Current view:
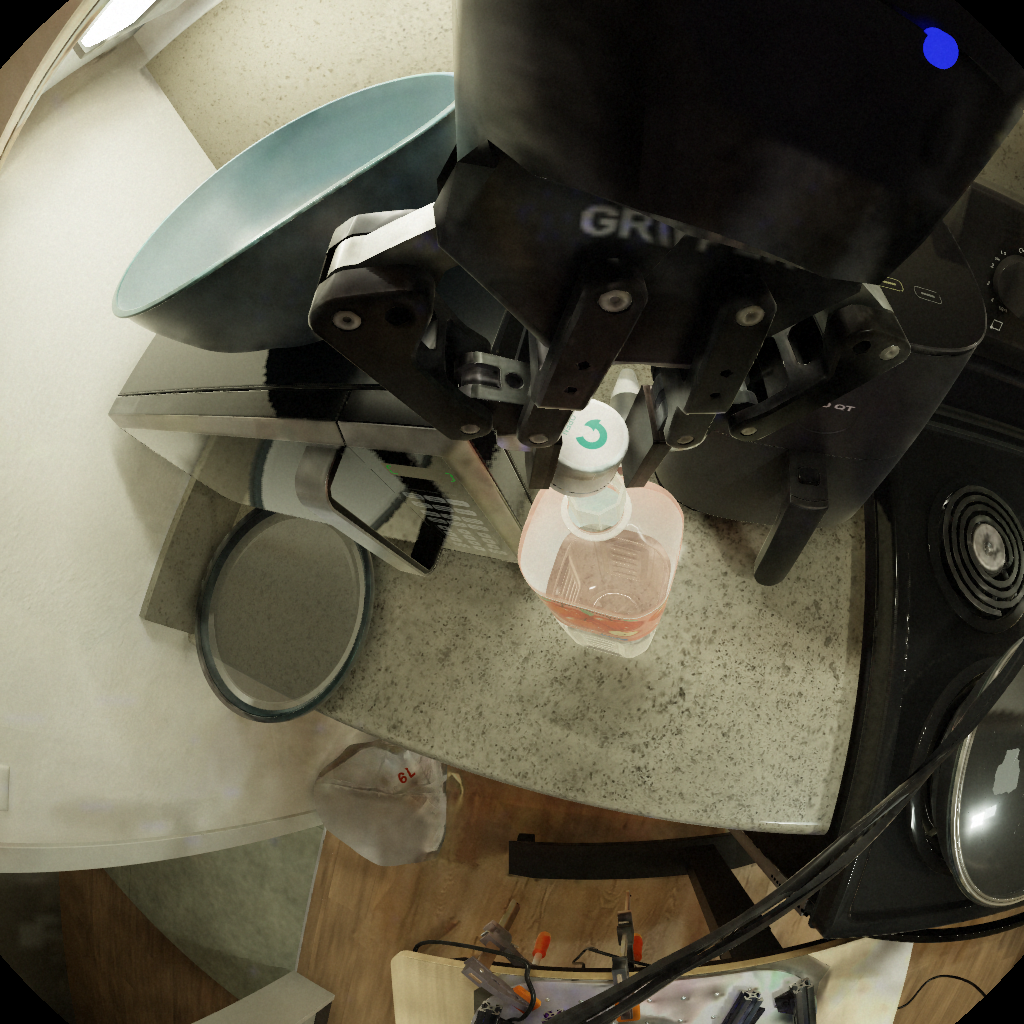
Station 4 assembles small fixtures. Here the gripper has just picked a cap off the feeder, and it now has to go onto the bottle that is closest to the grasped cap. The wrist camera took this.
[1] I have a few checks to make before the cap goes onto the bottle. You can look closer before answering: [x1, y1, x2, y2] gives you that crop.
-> [490, 390, 660, 560]
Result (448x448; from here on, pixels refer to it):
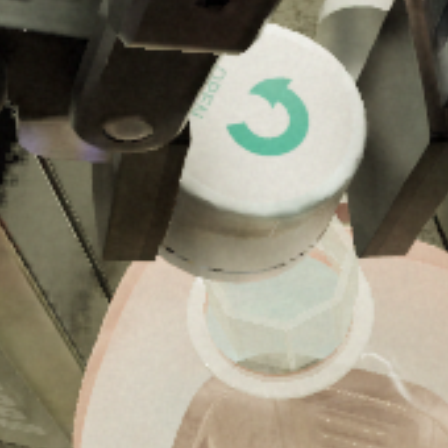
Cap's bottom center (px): [228, 187]
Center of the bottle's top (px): [278, 257]
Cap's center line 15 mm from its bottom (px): [245, 140]
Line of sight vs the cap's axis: 27 deg
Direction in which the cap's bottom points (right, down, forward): [-0.02, 0.32, 0.95]
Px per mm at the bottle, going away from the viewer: 5.7

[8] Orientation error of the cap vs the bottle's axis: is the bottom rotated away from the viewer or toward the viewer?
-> Away

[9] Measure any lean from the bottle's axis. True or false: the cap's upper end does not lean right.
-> false

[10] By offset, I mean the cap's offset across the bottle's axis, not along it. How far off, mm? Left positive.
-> 5.4 mm

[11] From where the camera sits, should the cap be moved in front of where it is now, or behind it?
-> in front

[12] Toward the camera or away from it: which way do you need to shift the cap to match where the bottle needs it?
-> Toward
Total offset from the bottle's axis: 6.1 mm
